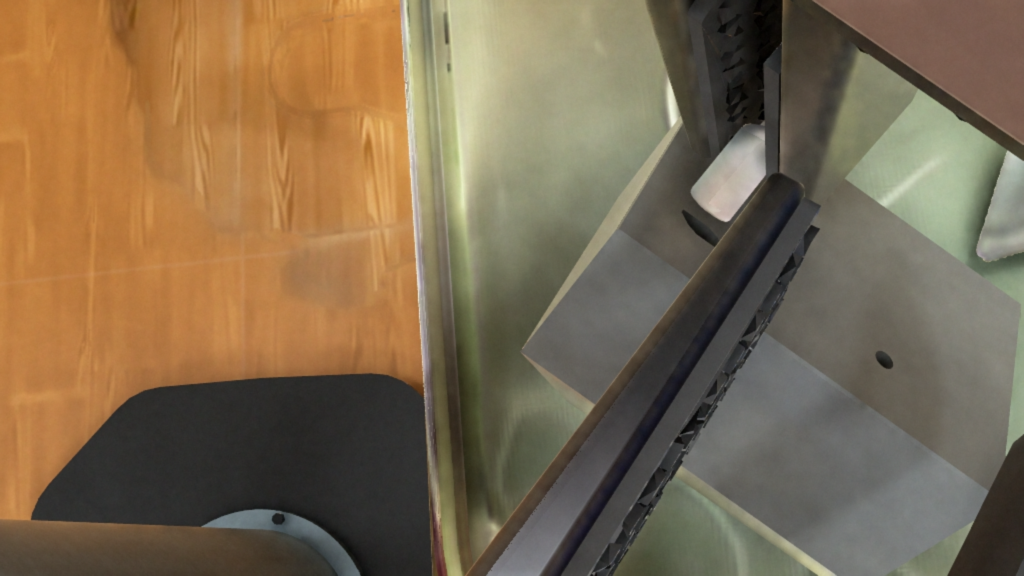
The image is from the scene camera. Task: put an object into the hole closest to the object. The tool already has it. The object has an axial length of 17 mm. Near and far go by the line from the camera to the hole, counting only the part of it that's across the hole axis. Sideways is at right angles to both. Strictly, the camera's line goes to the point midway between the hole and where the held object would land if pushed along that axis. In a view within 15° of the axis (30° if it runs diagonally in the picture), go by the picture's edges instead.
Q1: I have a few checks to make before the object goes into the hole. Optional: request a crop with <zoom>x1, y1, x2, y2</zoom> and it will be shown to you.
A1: <zoom>610, 120, 770, 280</zoom>
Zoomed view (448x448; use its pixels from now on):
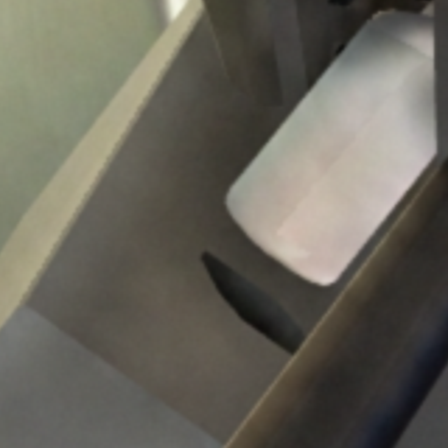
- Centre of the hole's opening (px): (259, 310)
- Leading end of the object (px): (268, 251)
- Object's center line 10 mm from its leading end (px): (377, 119)
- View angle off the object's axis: 55.9 degrees
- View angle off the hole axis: 54.6 degrees
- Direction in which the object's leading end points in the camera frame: [-0.41, 0.60, 0.69]
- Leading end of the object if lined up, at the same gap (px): (298, 265)
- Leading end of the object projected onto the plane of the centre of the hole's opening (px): (230, 295)
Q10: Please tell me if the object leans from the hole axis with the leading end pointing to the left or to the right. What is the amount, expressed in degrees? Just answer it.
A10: Right, 1.0 degrees
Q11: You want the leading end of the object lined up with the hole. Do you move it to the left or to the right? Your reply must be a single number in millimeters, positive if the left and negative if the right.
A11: -2
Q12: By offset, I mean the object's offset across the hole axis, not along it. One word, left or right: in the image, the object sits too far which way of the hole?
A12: left
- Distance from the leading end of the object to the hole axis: 2 mm
